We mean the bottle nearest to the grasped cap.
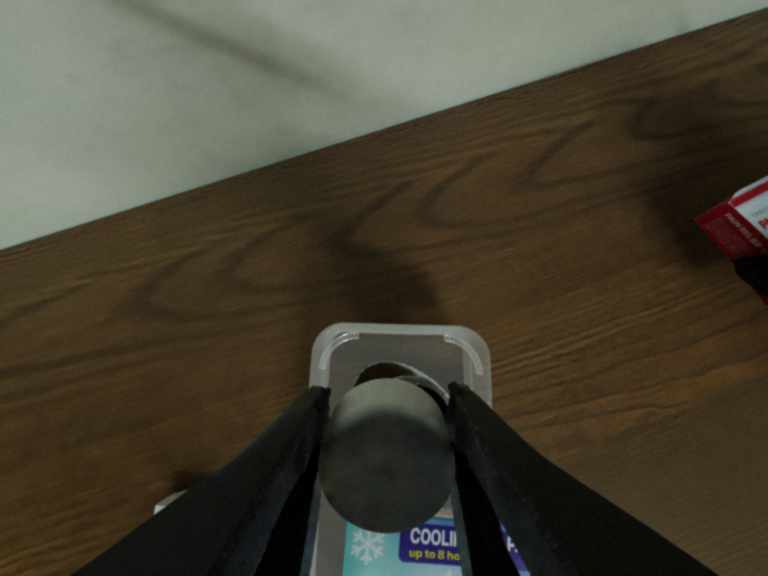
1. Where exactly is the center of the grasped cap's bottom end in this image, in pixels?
[387, 435]
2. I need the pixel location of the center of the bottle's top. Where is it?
[412, 425]
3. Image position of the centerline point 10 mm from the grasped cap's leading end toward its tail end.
[386, 458]
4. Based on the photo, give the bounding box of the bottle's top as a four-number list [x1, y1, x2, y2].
[372, 383, 453, 468]
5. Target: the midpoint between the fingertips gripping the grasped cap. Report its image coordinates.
[386, 403]
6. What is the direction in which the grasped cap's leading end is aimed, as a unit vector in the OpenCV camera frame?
[0.02, -0.12, 0.99]
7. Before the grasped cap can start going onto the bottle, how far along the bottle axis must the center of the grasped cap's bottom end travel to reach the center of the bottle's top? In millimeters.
Can't tell exactly from nearly end-on: about 14 to 27 mm. A side view would settle it.
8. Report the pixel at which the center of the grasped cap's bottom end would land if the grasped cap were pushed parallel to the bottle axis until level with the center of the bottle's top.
[387, 423]
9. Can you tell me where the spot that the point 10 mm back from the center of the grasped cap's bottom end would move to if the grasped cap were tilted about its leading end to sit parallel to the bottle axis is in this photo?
[386, 442]
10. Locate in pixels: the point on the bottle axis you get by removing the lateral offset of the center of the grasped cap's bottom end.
[418, 436]
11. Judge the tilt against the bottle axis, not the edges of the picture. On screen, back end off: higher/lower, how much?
Lower, 20°
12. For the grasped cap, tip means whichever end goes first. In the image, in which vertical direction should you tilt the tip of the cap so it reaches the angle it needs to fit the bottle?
Down
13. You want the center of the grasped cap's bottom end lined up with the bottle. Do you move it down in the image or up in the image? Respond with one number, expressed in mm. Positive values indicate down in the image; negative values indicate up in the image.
0
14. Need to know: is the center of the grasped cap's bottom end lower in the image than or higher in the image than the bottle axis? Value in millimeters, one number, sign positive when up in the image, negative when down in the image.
0
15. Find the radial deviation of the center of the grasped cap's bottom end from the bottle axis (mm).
8
